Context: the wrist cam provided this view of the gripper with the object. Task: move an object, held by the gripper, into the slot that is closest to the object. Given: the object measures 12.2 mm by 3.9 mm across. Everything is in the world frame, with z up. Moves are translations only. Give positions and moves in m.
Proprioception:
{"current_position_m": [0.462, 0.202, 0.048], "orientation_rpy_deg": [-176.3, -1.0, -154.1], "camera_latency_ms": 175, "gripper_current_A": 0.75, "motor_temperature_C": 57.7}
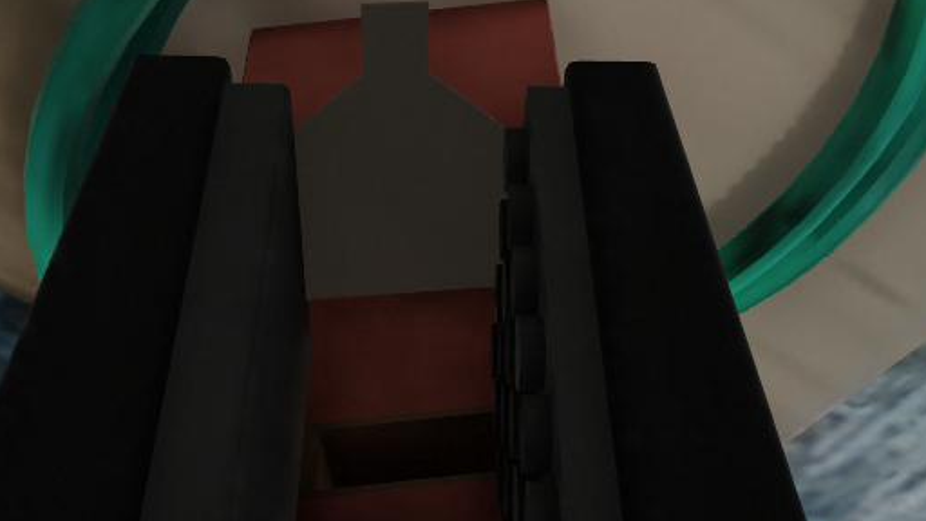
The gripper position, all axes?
[0.462, 0.202, 0.048]

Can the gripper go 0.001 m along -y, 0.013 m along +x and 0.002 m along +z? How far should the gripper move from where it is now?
[0.013, -0.001, 0.002]
